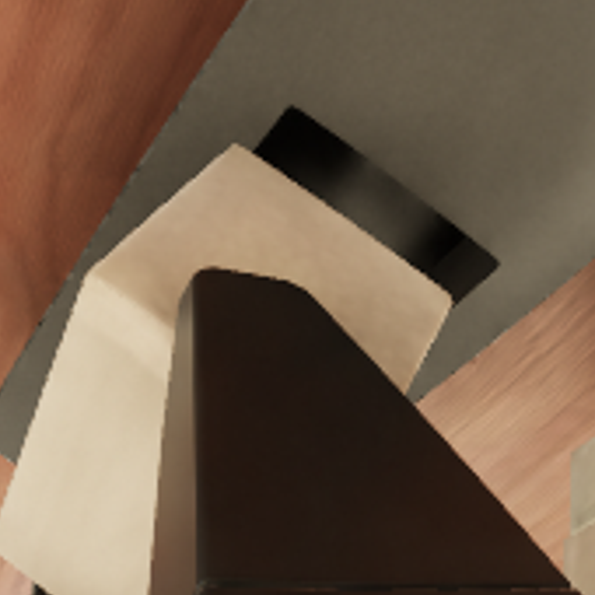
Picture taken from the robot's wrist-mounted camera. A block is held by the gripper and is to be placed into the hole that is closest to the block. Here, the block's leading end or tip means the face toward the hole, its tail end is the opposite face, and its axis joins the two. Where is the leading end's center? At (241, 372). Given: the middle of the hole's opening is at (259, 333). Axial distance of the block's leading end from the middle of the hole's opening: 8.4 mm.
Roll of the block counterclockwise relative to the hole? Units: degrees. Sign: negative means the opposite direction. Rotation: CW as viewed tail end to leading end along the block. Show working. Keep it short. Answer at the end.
Across its leading end, its midline runs from (152, 307) to (330, 437)
Matched to the hole, that would run from (158, 298) to (323, 444)
So it's rolled about 8° counterclockwise
So: 8
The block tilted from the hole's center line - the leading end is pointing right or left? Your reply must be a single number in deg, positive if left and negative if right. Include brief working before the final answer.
Leading end at (241, 372)
20 mm back along its center line: (164, 471)
If it were straight, that would be at (195, 483)
The difference has a component of 33.6 px left
At about 8.5 px/mm, that's 33.6 / 8.5 = 4.0 mm
Its tail end leans asin(4.0 / 20) = 12° that way, so its leading end points right
So: -12
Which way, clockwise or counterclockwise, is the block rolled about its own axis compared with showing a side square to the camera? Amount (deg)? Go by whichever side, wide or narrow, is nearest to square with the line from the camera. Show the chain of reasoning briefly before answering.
Across its leading end, its midline runs from (152, 307) to (330, 437)
Square to the camera, that would run from (154, 304) to (328, 440)
So it's rolled about 2° counterclockwise
So: 2° counterclockwise
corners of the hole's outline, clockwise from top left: (290, 102), (502, 263), (236, 490), (75, 387)
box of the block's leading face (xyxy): [96, 138, 457, 531]
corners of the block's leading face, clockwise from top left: (236, 138), (457, 296), (243, 531), (96, 422)
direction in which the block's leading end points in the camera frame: [0.50, -0.59, 0.63]
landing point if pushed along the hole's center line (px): (257, 332)
